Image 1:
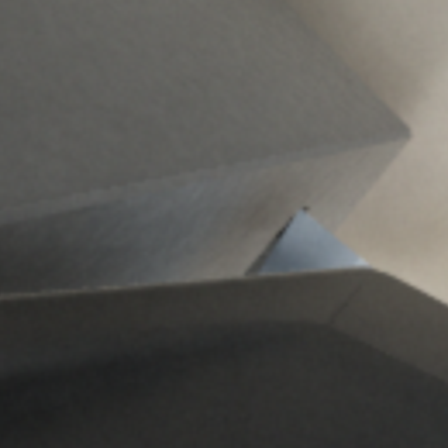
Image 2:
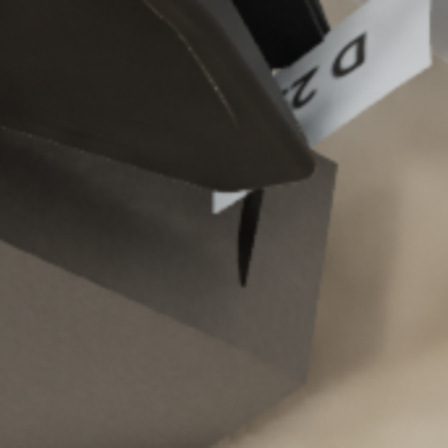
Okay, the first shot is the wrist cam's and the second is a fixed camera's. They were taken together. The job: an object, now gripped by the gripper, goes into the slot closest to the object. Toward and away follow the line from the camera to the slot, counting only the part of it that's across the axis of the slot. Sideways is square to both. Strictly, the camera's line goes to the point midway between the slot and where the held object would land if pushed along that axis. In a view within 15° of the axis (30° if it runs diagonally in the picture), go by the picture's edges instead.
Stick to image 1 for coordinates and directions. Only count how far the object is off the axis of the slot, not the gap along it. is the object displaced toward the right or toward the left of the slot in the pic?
toward the left
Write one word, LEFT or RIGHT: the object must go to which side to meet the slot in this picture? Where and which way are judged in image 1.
RIGHT
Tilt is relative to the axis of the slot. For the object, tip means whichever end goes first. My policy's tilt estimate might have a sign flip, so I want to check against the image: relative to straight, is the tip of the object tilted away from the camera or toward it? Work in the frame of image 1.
The tip is tilted toward the camera.
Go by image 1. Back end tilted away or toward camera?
away
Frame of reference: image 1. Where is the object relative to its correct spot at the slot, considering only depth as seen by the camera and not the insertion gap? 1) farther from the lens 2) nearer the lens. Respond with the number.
2
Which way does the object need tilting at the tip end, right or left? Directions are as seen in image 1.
Right
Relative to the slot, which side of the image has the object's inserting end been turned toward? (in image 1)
Left
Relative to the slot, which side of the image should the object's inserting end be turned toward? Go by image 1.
Right
